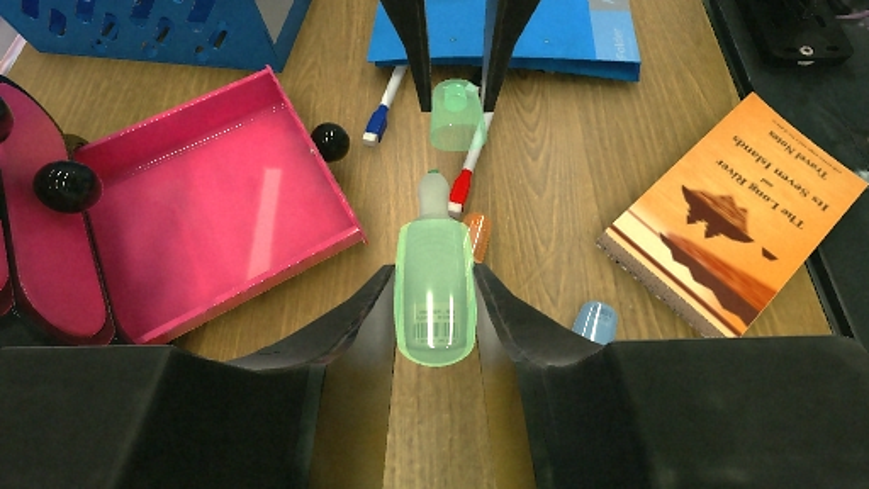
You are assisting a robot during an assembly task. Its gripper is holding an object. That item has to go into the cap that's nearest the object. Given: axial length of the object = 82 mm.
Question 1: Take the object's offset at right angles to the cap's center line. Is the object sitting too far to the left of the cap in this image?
Yes
